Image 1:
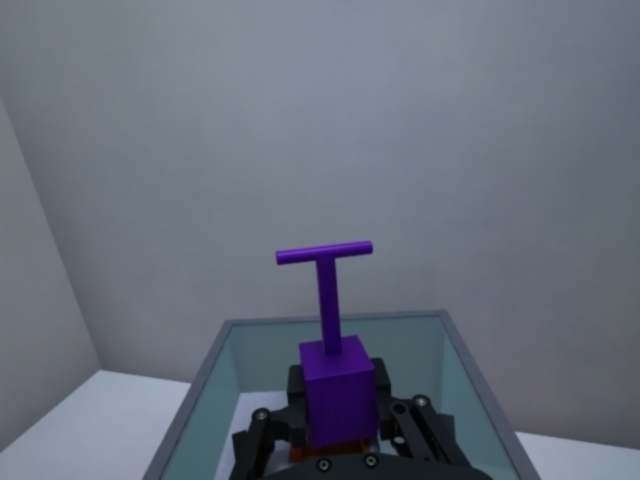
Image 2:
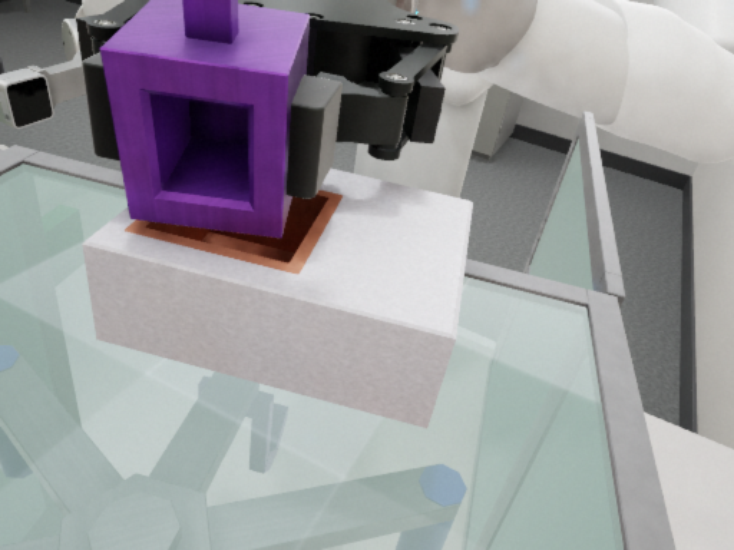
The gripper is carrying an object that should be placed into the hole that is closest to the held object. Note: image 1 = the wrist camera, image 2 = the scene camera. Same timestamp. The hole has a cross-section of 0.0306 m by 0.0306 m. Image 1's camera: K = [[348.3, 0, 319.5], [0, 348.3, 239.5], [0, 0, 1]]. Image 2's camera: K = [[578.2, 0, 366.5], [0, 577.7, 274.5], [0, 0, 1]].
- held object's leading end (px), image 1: (338, 418)
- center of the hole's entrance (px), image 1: (329, 426)
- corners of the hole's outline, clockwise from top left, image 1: (300, 402), (358, 400), (363, 454), (295, 456)
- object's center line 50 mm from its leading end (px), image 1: (331, 322)
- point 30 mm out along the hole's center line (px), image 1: (324, 377)
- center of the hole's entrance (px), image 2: (244, 211)
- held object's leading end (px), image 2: (223, 188)
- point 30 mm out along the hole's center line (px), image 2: (249, 75)
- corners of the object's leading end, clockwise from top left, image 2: (174, 144), (301, 161), (281, 239), (129, 219)
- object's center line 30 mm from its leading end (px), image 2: (217, 51)
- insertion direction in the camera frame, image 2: [-0.15, 0.81, 0.57]
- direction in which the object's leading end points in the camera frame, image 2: [-0.13, 0.74, 0.66]
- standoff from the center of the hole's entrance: 4.7 mm
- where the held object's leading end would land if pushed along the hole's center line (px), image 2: (223, 206)
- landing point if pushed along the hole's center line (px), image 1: (339, 425)
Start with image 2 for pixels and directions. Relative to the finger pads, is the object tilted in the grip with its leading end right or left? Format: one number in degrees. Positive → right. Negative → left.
0
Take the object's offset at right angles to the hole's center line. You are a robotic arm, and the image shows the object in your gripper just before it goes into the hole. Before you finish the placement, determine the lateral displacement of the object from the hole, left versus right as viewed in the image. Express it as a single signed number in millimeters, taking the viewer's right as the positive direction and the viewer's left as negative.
-4.7 mm
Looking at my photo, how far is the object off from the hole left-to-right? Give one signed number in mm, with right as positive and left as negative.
-4.7 mm
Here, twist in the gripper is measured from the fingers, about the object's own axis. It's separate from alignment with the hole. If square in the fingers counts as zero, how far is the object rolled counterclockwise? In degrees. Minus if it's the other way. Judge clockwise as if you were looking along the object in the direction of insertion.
7
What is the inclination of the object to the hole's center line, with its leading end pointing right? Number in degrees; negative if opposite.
3
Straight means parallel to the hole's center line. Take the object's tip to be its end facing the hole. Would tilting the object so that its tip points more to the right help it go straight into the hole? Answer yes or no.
no
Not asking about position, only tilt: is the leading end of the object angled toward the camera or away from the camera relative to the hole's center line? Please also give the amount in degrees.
away, 7 degrees
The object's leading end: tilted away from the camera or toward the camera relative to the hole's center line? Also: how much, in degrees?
away, 7 degrees
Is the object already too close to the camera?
No
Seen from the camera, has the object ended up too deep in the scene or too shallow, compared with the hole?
Too deep
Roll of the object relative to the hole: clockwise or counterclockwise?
counterclockwise
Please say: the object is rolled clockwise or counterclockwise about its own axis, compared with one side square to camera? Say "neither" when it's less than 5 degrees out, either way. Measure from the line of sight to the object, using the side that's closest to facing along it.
clockwise
